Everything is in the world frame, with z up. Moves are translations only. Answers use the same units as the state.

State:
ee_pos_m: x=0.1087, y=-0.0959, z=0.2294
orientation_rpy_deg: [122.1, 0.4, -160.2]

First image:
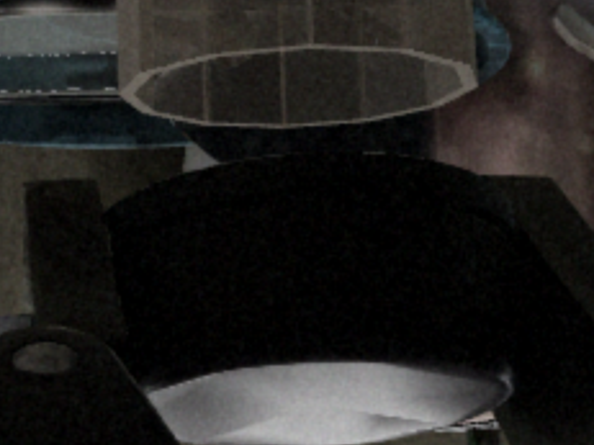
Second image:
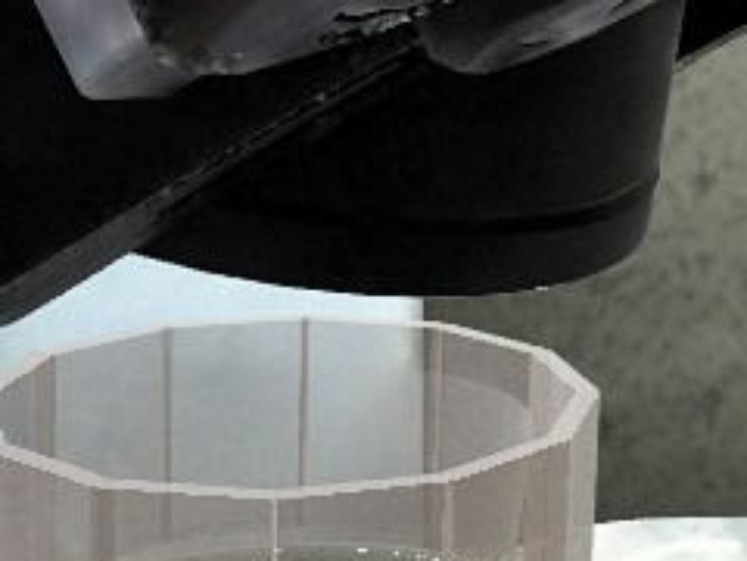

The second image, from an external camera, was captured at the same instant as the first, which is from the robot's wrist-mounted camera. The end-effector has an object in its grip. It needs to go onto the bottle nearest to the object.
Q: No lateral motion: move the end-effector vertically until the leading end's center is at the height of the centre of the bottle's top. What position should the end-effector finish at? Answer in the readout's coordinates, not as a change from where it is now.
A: x=0.1087, y=-0.0959, z=0.2153

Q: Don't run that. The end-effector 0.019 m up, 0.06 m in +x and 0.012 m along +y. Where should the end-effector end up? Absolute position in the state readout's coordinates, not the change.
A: x=0.1687, y=-0.0839, z=0.2484
